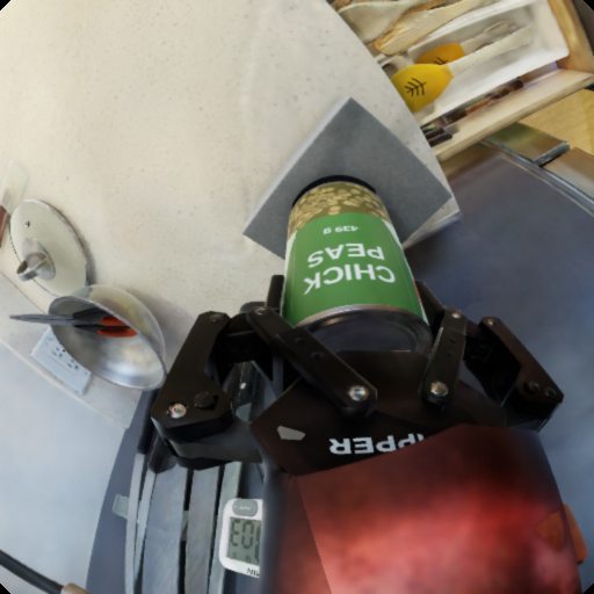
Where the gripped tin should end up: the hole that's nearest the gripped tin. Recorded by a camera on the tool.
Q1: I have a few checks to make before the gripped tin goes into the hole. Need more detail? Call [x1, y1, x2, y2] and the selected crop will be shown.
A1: [220, 110, 500, 390]
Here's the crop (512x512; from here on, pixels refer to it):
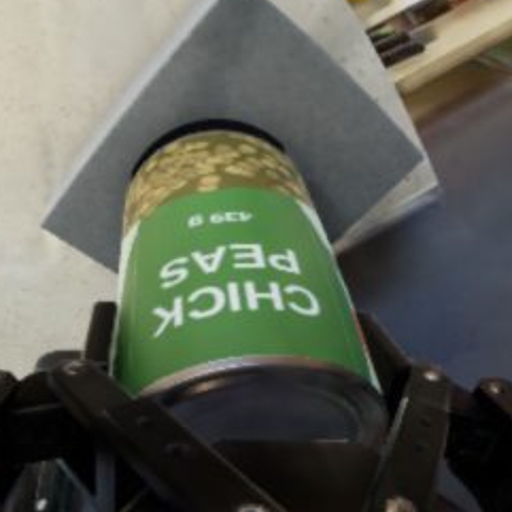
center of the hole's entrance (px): x=216, y=205
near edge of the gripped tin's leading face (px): x=200, y=131
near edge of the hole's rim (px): x=199, y=120
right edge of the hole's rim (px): x=304, y=191
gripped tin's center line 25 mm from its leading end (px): x=222, y=249
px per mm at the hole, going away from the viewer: 2.1
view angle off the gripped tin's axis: 34°
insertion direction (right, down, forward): [0.04, -0.65, 0.76]
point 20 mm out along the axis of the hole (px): x=220, y=227
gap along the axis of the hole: 7.3 mm
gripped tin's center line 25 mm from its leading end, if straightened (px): x=222, y=242
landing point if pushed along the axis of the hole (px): x=215, y=204
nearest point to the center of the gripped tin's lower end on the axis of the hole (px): x=217, y=212
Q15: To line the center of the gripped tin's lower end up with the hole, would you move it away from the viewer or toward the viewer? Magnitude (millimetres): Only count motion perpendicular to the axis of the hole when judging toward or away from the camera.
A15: 0.3 mm away
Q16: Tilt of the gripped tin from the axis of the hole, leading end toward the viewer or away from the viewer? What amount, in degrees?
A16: 7° toward
